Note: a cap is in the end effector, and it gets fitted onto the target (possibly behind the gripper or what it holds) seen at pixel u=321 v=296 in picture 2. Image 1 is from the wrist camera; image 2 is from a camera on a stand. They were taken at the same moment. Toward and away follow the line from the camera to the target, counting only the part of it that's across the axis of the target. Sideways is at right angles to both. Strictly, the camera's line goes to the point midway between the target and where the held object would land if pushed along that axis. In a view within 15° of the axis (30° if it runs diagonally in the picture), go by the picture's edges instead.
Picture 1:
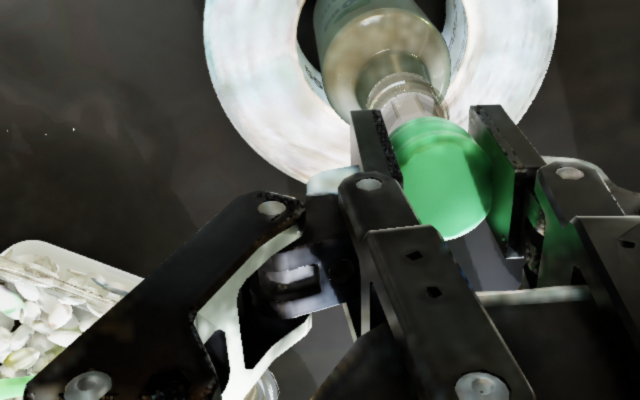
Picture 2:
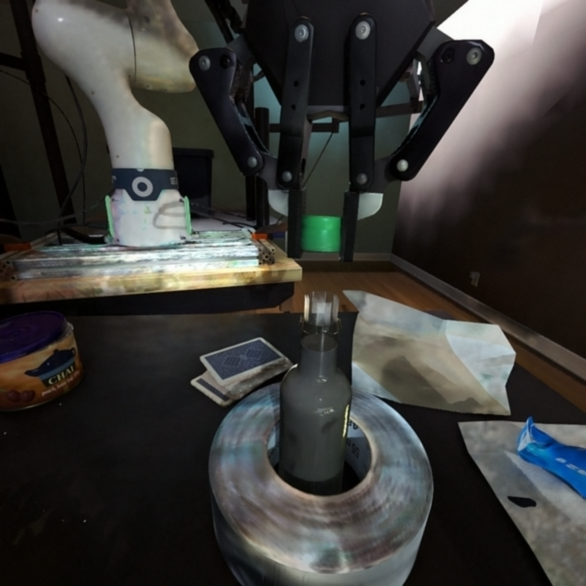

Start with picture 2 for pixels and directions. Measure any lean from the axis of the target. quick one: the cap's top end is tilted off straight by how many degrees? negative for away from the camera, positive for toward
-6°
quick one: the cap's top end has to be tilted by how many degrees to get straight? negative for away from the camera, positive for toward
+6°
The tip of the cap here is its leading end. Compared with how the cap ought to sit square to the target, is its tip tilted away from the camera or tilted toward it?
Toward it
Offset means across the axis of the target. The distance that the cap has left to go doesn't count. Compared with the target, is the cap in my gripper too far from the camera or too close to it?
It's too far from the camera.
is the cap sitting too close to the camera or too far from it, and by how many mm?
too far from the camera, 6 mm
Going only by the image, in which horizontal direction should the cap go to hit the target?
Rightward
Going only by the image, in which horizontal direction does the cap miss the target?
Leftward
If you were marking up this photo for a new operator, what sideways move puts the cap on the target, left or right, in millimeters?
Right, 3 mm
